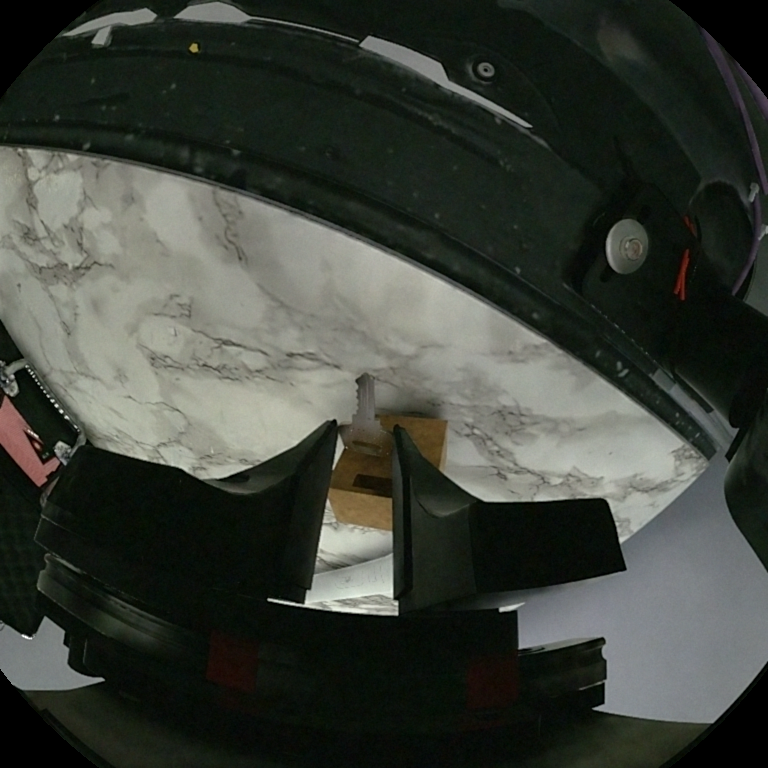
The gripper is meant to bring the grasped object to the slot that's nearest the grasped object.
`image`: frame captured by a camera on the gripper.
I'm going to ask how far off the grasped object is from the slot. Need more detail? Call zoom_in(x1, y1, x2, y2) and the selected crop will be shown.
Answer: zoom_in(270, 340, 500, 570)
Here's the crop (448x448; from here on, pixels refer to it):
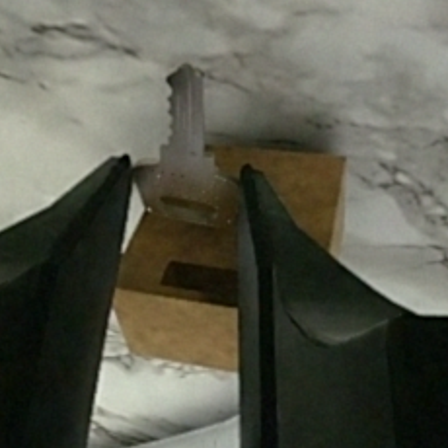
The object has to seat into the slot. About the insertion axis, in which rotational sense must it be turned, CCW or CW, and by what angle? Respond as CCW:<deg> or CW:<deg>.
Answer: CW:2.3
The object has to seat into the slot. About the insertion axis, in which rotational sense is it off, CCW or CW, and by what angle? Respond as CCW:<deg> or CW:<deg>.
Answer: CCW:2.3
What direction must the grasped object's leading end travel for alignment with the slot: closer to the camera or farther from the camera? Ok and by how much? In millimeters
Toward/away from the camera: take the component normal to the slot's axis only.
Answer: Closer, 16.1 mm
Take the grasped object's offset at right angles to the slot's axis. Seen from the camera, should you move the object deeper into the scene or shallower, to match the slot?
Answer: Shallower
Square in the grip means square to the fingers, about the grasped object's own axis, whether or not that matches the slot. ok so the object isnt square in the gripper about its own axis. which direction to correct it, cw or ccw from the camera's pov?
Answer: ccw
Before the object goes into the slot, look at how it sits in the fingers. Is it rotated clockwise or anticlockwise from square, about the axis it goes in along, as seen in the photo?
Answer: It's rotated clockwise from square.
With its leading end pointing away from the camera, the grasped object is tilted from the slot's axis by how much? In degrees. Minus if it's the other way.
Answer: 11.9
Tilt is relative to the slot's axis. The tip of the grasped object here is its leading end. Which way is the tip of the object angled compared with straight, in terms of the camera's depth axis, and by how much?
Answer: Away from the camera, 11.9°
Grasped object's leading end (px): (188, 218)
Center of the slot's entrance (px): (226, 281)
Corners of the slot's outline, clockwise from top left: (169, 260), (294, 277), (287, 304), (158, 284)
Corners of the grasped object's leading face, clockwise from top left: (148, 206), (230, 223), (228, 230), (146, 213)
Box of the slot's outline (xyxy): [158, 260, 294, 304]
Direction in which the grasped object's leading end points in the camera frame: [-0.03, 0.71, 0.70]
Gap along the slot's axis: 7.1 mm
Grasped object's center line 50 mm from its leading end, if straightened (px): (155, 42)
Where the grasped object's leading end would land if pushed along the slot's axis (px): (191, 237)
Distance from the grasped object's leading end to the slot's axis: 17.3 mm
